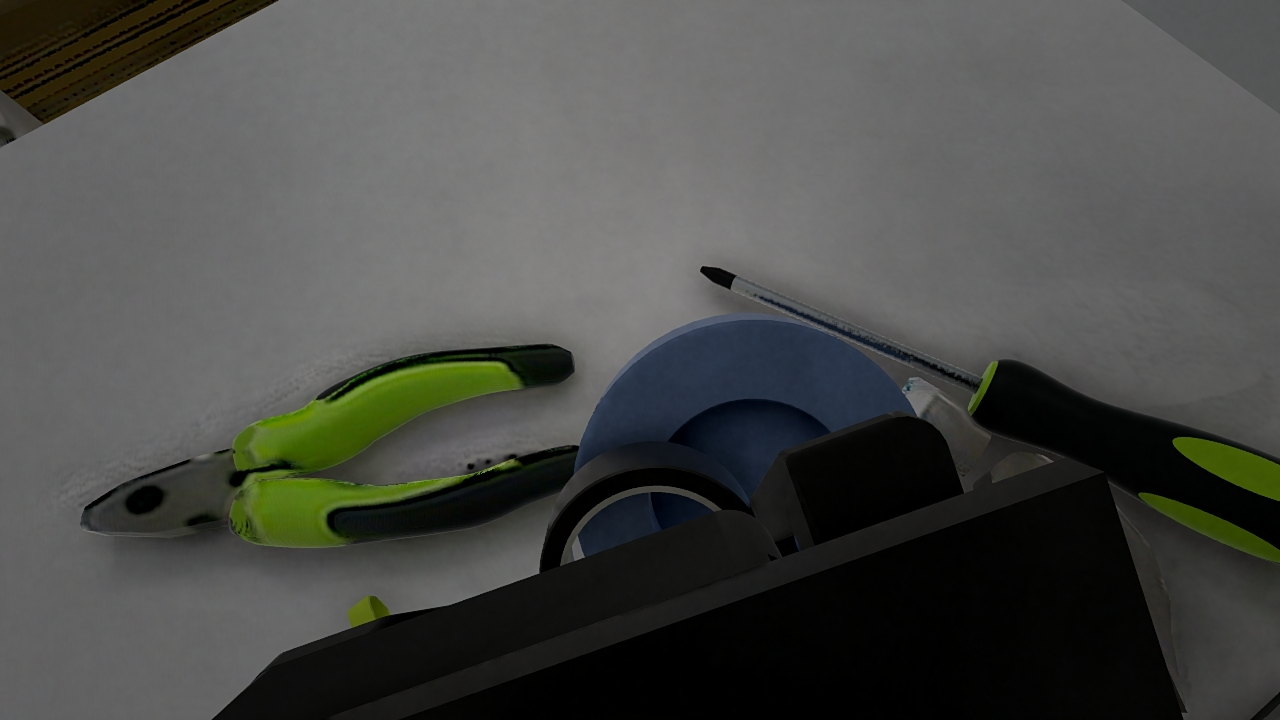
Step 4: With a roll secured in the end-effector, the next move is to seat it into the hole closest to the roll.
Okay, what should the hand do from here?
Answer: Swing the roll's back end 4 degrees left and 2 degrees closer to the camera, pivoting on its leading end. Shift the roll 25 mm right and 6 mm closer to the camera. Then slide it straight in.
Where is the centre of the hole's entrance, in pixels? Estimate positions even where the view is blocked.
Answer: (752, 500)
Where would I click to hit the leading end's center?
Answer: (652, 541)
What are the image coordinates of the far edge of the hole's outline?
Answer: (761, 597)
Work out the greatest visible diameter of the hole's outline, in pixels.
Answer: 209
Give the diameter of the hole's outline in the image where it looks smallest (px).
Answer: 197
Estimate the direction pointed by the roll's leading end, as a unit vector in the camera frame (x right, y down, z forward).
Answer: [-0.02, -0.19, 0.98]
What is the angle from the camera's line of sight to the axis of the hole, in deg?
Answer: 21
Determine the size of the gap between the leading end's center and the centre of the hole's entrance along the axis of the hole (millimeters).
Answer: 7
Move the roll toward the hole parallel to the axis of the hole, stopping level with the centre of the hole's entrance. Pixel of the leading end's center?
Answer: (652, 530)
